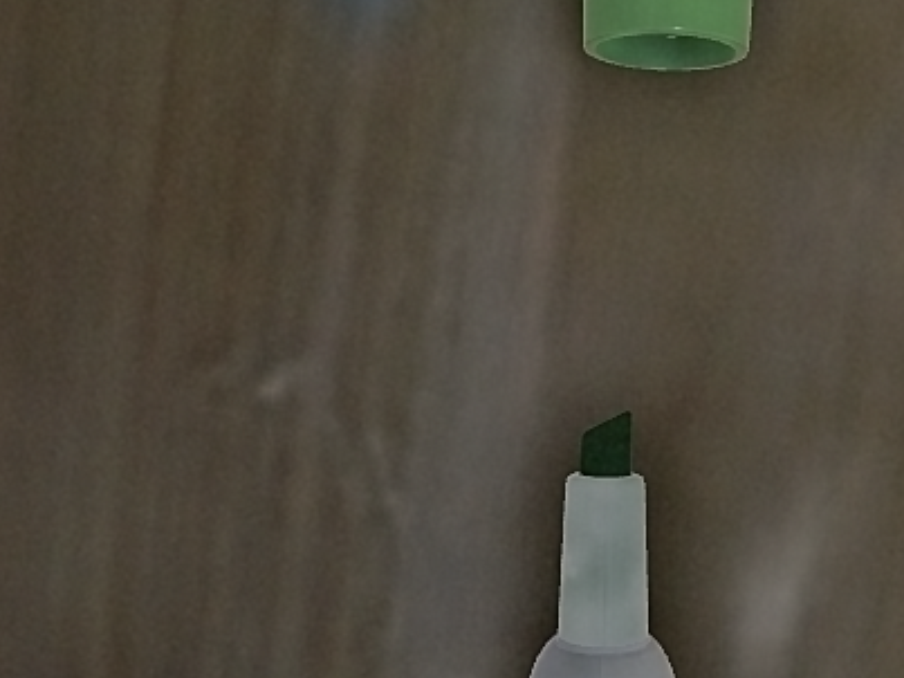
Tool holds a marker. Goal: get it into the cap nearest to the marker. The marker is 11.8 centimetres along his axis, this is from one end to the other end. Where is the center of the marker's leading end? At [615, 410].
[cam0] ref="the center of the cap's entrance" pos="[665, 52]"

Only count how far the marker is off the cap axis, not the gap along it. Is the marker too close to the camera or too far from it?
Too far
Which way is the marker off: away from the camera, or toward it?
away
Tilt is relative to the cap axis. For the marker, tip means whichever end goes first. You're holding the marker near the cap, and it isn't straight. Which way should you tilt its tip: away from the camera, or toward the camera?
toward
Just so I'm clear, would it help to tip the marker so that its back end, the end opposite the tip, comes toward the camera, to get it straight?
No
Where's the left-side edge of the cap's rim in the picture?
[594, 50]
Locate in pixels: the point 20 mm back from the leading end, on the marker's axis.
[612, 606]
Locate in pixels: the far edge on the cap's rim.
[663, 68]
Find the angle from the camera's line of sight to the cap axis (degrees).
76.7 degrees
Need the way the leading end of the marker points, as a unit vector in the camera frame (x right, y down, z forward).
[0.02, -1.00, -0.01]
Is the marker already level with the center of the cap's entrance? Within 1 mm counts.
No
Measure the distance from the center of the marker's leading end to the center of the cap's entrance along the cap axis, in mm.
35 mm
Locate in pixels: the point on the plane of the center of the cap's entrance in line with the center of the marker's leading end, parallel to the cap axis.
[625, 62]
